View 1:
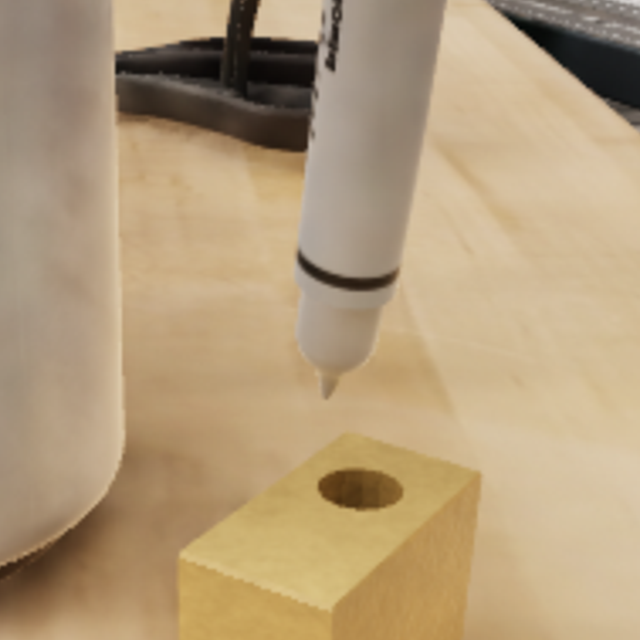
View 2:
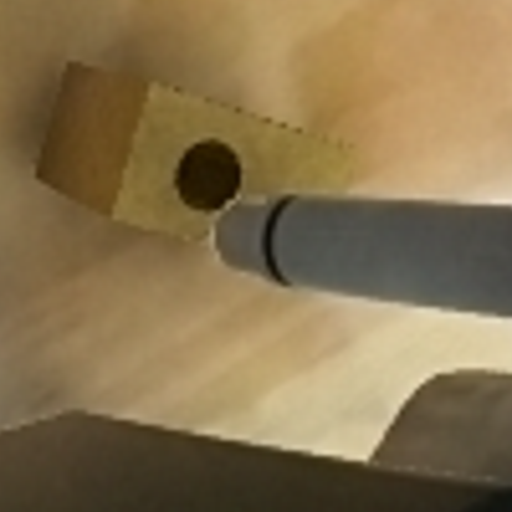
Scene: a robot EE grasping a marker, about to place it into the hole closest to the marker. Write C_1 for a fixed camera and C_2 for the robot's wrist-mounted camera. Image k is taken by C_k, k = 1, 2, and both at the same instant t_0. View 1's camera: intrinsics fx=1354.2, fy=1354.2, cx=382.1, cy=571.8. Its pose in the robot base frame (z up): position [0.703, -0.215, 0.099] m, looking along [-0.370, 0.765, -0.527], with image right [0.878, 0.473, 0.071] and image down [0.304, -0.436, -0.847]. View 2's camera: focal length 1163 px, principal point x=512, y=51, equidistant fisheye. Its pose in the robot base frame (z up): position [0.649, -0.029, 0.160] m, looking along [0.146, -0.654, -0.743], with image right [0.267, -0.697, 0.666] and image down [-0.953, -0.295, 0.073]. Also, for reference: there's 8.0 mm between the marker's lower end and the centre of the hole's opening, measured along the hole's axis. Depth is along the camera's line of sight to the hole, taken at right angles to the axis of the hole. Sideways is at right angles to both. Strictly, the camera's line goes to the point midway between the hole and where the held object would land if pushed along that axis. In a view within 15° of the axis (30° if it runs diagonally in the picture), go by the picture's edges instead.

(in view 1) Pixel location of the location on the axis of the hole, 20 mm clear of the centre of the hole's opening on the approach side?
x=373, y=313

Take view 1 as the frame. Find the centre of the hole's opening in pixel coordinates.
x=360, y=488

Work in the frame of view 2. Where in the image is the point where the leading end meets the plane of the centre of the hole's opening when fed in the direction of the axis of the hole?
x=176, y=220

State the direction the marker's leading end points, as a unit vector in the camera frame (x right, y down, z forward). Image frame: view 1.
[-0.16, 0.70, 0.69]

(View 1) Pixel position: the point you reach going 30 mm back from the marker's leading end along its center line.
x=367, y=140

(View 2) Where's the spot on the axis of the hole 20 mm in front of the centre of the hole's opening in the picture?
x=289, y=205

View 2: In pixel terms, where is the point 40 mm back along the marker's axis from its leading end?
x=464, y=253

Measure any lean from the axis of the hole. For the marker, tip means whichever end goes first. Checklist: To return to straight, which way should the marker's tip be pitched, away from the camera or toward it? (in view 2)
The tip should be pitched 7° away from the camera.

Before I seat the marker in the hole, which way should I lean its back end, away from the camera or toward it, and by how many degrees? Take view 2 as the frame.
Toward the camera, by 7 degrees.

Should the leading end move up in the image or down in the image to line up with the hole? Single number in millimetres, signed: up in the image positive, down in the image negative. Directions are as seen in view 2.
+6.7

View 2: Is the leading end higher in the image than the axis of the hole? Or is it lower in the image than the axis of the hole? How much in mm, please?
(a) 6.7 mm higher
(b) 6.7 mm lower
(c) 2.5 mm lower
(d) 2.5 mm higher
b

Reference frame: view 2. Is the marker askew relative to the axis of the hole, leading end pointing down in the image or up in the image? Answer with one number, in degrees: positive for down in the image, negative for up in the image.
+11

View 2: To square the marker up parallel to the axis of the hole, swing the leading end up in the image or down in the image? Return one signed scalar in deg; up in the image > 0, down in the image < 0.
+11

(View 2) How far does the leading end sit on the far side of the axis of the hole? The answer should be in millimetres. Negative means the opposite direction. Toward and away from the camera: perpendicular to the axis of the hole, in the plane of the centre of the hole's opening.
-2.1

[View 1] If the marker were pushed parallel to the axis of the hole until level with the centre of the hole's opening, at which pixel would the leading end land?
x=322, y=462

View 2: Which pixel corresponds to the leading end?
x=205, y=233

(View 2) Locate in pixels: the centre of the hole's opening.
x=208, y=176

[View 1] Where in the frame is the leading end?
x=325, y=397

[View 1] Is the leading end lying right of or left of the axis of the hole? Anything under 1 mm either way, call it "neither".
left
